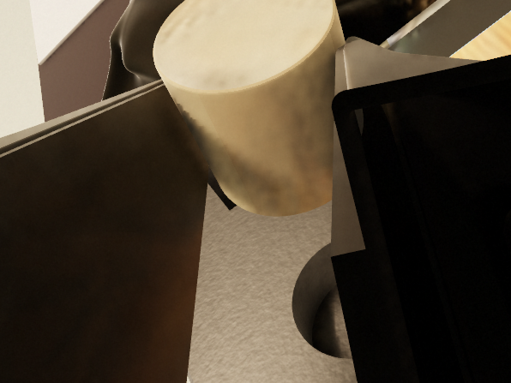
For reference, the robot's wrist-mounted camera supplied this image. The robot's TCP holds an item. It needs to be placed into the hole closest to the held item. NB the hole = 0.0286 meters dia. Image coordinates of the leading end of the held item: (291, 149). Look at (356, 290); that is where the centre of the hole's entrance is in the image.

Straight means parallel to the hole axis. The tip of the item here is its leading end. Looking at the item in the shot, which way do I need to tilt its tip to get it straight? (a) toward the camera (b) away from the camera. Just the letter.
a
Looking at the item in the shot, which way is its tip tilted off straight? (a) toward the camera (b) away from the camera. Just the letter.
b
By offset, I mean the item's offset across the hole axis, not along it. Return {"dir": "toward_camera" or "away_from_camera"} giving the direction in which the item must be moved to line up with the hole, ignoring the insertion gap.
{"dir": "toward_camera"}
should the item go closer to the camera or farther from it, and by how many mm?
closer to the camera, 2.8 mm
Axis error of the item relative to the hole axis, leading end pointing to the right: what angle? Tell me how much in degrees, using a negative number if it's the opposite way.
-3
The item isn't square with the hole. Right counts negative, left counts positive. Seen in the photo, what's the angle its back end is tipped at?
-3°
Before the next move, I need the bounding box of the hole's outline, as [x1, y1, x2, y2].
[292, 232, 424, 358]
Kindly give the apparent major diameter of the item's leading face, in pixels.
158 px
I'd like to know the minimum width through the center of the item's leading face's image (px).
118 px
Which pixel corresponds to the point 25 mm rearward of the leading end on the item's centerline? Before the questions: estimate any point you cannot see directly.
(250, 45)
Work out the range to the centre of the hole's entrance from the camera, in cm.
13.7 cm
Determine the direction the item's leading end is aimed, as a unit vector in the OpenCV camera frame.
[0.24, 0.73, 0.64]
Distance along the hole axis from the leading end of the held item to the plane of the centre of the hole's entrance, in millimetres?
39.8 mm
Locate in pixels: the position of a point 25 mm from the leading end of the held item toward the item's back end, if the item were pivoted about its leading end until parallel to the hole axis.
(237, 38)
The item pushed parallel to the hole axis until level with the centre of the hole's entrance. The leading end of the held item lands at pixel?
(354, 278)
